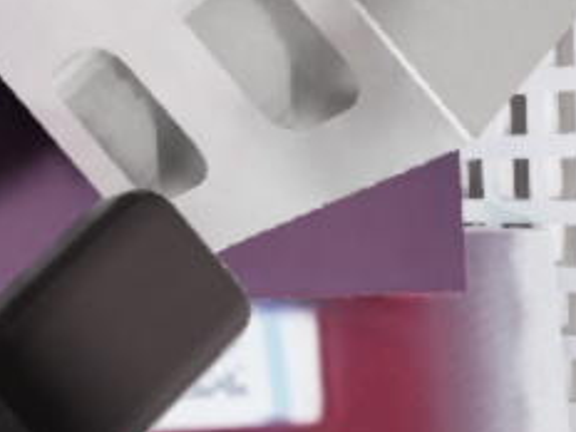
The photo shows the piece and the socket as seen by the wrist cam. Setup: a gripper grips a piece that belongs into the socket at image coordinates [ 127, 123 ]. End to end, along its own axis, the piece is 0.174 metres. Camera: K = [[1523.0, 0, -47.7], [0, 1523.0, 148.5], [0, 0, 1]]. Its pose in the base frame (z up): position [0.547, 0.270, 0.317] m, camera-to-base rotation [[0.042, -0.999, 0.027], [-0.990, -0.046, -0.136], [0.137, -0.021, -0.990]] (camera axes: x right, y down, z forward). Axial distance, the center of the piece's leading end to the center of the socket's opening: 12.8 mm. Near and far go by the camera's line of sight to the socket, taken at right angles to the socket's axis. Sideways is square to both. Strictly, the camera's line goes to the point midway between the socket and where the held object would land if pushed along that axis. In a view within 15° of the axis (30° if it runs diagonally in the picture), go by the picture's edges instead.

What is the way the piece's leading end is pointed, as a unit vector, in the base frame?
[0.61, -0.71, -0.35]

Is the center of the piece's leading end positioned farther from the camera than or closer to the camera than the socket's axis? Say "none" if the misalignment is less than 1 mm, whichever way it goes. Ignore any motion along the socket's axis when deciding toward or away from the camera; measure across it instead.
Closer

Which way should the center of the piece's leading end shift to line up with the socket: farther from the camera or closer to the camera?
Farther

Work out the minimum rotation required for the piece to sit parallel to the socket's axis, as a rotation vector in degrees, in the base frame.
[2, 1, 1]

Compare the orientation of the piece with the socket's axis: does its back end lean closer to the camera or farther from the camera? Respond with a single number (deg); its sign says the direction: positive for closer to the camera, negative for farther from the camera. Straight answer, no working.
-2

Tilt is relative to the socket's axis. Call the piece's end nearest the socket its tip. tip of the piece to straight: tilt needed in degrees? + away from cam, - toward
+2°

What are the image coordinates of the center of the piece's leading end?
(185, 249)

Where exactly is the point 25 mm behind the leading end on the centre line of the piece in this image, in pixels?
(58, 375)

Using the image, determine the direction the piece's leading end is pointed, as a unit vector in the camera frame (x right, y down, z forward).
[0.68, -0.57, 0.46]

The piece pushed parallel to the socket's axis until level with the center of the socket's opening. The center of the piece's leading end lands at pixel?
(241, 189)
